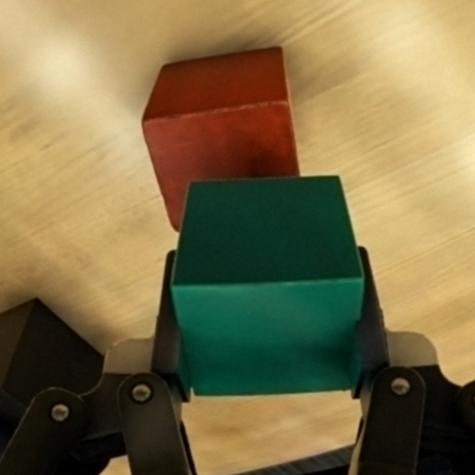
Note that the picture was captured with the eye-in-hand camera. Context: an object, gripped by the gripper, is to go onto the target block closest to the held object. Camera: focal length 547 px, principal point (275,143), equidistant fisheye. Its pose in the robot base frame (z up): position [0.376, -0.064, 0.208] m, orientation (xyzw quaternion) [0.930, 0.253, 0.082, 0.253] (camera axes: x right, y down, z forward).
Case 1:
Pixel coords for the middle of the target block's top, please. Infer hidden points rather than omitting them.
(226,174)

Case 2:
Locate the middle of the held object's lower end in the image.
(267,237)

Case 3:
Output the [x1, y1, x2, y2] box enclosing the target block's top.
[137, 99, 306, 236]

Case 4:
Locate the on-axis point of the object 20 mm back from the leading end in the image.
(269,281)

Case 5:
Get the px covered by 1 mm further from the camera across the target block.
2.4

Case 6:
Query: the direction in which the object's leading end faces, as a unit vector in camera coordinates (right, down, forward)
[-0.03, -0.49, 0.87]

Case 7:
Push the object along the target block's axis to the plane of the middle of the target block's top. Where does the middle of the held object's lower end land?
(266,187)

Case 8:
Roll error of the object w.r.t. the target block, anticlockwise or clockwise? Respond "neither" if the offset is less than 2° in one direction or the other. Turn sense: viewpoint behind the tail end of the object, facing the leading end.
Clockwise

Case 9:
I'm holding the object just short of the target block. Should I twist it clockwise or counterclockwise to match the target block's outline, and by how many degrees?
Counterclockwise, 6 degrees.

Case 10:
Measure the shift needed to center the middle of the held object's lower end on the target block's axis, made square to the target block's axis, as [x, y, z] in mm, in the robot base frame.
[-15.1, -2.0, 0.0]

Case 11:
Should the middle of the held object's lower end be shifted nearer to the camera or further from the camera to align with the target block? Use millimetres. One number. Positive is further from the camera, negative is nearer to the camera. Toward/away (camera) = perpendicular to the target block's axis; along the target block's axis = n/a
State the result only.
-5.2

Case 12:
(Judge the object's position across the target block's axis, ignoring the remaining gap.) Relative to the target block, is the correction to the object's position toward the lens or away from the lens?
Toward the lens

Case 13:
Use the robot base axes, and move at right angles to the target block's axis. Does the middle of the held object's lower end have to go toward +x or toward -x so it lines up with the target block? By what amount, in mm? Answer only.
15.1 mm -x

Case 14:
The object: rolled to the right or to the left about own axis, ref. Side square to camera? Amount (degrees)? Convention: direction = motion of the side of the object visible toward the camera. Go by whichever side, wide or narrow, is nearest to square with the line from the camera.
1° left

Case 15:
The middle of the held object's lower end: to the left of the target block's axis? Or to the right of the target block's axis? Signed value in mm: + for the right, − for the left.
+14.3

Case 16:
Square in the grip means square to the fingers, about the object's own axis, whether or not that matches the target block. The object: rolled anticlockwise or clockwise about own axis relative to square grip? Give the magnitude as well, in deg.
2° anticlockwise

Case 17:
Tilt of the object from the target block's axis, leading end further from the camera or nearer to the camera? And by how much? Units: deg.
2° further

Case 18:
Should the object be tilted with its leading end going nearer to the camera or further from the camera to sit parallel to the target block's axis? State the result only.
Nearer

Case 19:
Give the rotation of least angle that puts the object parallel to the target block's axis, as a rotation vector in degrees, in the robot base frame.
[1, 0, 0]
